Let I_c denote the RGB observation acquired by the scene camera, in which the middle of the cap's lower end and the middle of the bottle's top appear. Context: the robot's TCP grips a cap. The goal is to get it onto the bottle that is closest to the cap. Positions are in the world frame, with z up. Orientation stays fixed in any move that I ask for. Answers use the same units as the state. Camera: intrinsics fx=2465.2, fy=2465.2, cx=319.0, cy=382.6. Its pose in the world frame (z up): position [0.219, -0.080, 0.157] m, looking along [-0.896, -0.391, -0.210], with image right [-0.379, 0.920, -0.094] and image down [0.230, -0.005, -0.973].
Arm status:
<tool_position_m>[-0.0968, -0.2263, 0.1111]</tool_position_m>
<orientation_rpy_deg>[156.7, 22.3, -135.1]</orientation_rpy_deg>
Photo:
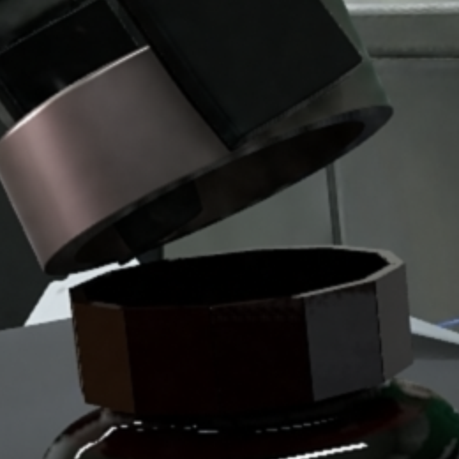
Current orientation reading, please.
[156.7, 22.3, -135.1]
